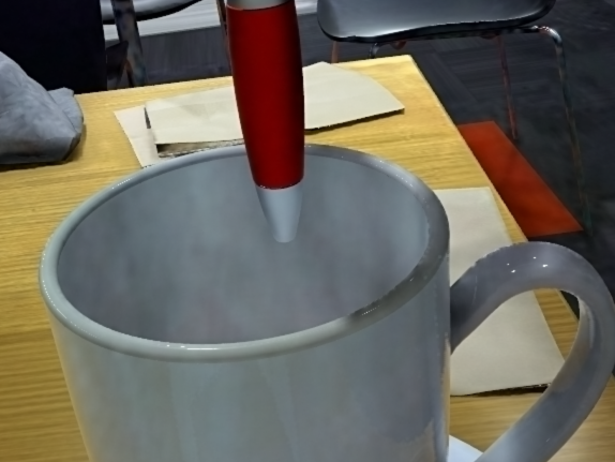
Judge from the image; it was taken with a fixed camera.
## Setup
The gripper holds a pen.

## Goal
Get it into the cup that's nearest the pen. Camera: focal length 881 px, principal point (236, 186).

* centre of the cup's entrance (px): (239, 227)
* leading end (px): (285, 238)
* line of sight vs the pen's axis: 59 degrees
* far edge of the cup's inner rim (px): (233, 150)
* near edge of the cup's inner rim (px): (248, 341)
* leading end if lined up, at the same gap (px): (238, 221)
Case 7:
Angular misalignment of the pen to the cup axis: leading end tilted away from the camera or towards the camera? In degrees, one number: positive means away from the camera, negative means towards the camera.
+1
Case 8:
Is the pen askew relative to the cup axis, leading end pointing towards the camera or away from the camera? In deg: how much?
1 degree away
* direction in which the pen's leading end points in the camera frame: [0.12, 0.88, 0.46]
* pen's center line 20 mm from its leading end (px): (275, 153)
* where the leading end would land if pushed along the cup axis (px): (285, 244)
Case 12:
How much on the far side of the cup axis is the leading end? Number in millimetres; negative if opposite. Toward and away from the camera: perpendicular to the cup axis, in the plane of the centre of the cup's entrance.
-9.7
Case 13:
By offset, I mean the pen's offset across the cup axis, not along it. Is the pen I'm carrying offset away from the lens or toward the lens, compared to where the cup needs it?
It's offset toward the lens.
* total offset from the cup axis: 13.5 mm
